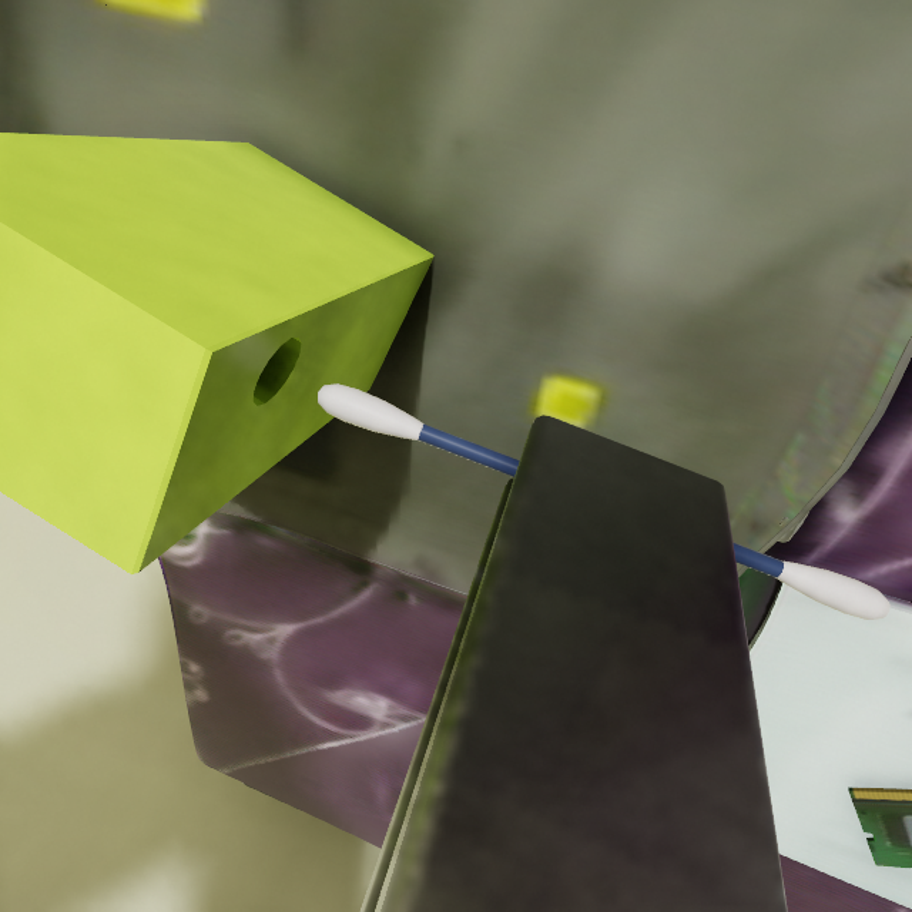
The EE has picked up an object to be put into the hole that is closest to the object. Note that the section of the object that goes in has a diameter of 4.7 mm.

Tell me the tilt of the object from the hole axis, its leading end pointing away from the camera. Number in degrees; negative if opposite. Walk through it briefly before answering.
If it were straight, the object would be seen about 76° from end-on
It's seen about 75° from end-on
Its rear end leans 76 - 75 = 1° toward the camera, so its leading end points away from the camera
=> 1
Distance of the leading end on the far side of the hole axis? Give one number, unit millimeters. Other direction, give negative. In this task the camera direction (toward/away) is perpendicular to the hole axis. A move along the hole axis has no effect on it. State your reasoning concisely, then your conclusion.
Leading end at [317, 392], hole at [277, 371]
Gap along the axis ≈ 4.3 mm
Pushed straight in, it lands at [290, 375]
Its miss has a component of 12.9 px away from the camera
Scale that way ≈ 2.36 px/mm
Offset = 12.9 / 2.36 = 5.5 mm
=> 5.5
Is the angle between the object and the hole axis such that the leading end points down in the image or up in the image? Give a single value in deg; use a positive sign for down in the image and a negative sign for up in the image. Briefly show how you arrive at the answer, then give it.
Leading end at [317, 392]
50 mm back along its center line: [667, 526]
If it were straight, that would be at [635, 588]
The difference has a component of 69.3 px up in the image
At about 7.52 px/mm, that's 69.3 / 7.52 = 9.2 mm
Its rear end leans asin(9.2 / 50) = 11° that way, so its leading end points down in the image
=> 11
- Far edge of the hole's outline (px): [288, 377]
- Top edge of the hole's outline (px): [299, 337]
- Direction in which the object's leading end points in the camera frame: [-0.93, -0.36, 0.03]
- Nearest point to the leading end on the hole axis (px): [306, 389]
